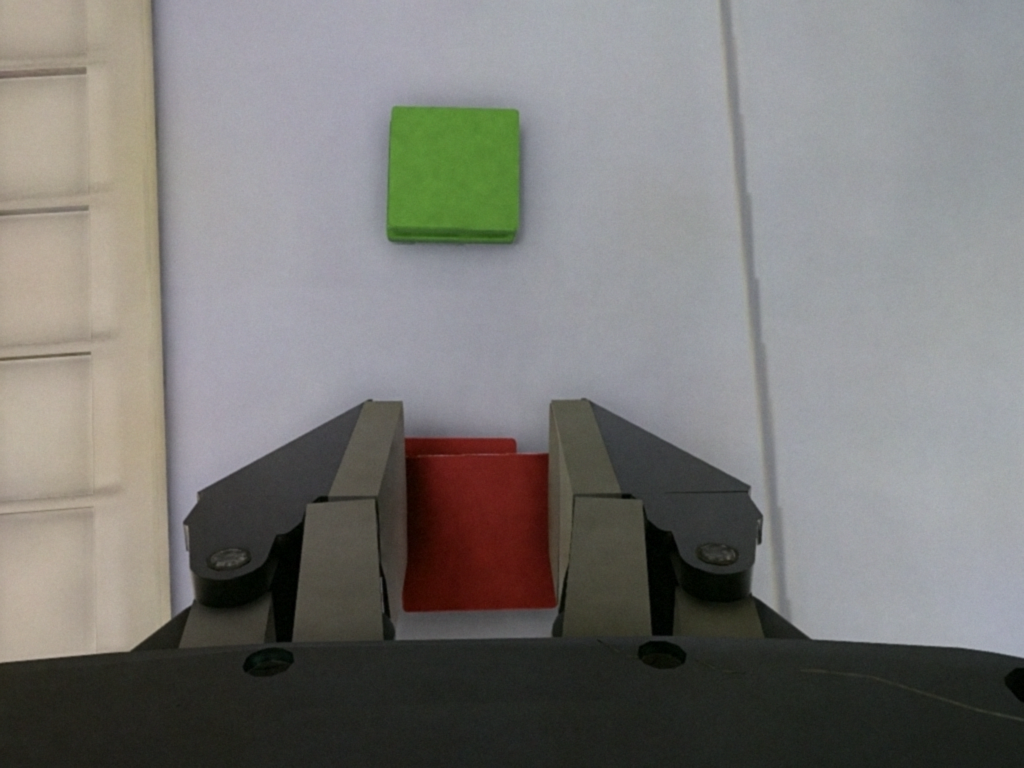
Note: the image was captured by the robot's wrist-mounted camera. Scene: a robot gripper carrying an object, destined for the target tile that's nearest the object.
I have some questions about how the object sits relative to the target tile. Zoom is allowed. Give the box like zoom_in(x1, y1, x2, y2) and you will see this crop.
zoom_in(350, 360, 670, 680)
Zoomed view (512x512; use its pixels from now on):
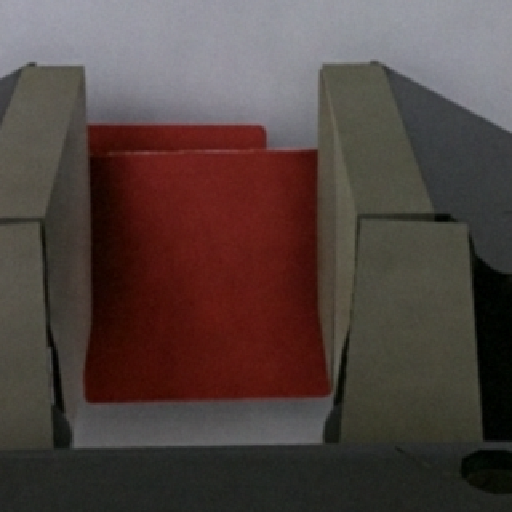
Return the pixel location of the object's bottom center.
[206, 272]
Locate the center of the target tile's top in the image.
[158, 232]
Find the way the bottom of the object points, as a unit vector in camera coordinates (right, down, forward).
[-0.03, 0.05, 1.00]
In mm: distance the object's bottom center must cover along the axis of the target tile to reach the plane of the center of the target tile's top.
Can't tell exactly from nearly end-on: probably 2 to 21 mm. A look from the side would help.
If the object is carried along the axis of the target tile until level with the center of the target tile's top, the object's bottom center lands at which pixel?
[205, 274]
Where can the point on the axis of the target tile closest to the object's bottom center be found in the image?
[153, 225]
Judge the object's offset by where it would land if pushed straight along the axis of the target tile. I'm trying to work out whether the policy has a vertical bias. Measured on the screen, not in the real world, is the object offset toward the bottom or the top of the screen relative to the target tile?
Bottom
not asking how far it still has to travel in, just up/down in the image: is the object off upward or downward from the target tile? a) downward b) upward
a
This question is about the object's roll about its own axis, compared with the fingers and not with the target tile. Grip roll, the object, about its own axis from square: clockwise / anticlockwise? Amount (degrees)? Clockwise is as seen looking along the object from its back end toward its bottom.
anticlockwise, 0.6°
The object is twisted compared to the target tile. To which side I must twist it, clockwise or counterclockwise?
Clockwise
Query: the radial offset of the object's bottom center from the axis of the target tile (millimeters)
7.5 mm
